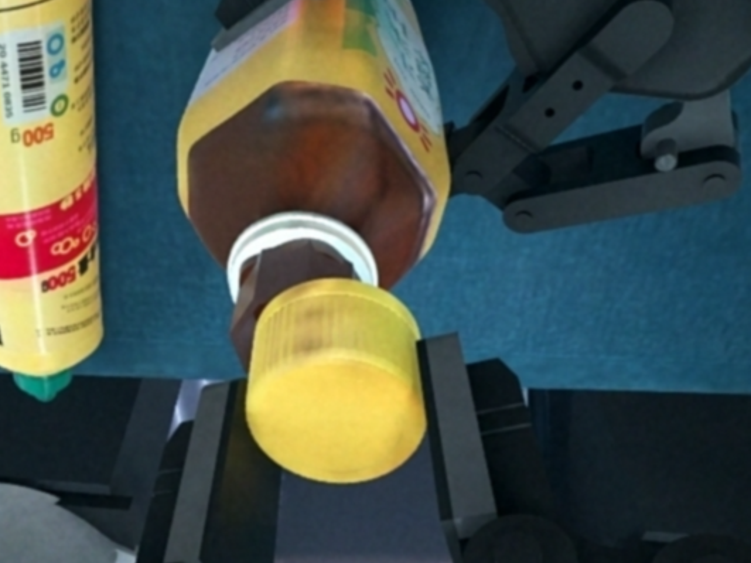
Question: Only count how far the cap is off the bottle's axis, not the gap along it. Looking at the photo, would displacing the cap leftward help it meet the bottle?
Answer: Yes
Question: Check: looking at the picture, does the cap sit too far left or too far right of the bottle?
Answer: Too far right
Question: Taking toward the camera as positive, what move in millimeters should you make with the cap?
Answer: -2.1 mm
